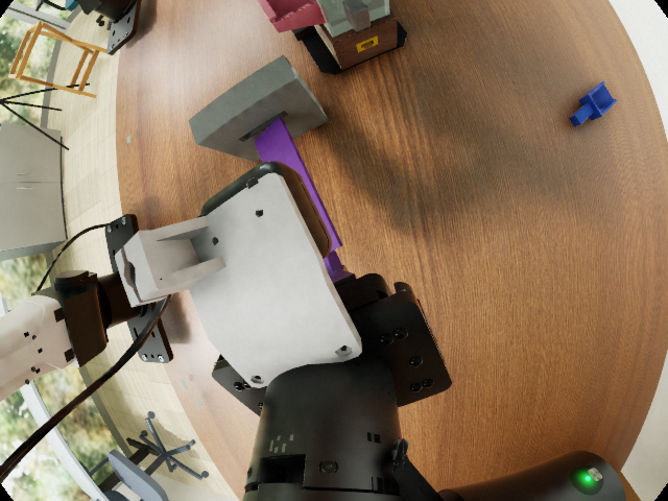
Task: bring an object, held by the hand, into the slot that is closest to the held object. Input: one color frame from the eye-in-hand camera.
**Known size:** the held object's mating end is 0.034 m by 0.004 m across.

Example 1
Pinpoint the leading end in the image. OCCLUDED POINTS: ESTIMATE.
[267, 128]
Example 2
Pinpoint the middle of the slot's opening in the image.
[262, 126]
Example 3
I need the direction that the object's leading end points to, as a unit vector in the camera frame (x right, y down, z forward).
[-0.42, -0.90, 0.08]
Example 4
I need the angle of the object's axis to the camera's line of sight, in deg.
57
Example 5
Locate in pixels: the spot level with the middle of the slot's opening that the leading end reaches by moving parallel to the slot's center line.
[265, 125]
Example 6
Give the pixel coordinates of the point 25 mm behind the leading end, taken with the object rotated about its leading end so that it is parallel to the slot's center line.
[278, 153]
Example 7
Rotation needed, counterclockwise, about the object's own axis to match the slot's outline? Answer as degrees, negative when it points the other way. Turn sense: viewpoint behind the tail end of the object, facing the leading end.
-20
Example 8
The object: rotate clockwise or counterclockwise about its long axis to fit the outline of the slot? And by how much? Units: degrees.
20° clockwise
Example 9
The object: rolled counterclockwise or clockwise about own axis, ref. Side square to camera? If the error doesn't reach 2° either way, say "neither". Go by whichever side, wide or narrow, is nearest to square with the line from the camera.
Counterclockwise
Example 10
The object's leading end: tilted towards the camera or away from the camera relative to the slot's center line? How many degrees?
7° away
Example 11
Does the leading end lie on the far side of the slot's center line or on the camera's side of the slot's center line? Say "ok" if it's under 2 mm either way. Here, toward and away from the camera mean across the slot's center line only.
ok
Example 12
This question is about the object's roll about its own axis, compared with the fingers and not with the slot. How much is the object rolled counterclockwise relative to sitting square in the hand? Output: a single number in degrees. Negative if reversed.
20
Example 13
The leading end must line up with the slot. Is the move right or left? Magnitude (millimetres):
2 mm left
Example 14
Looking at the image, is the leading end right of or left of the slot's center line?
Right
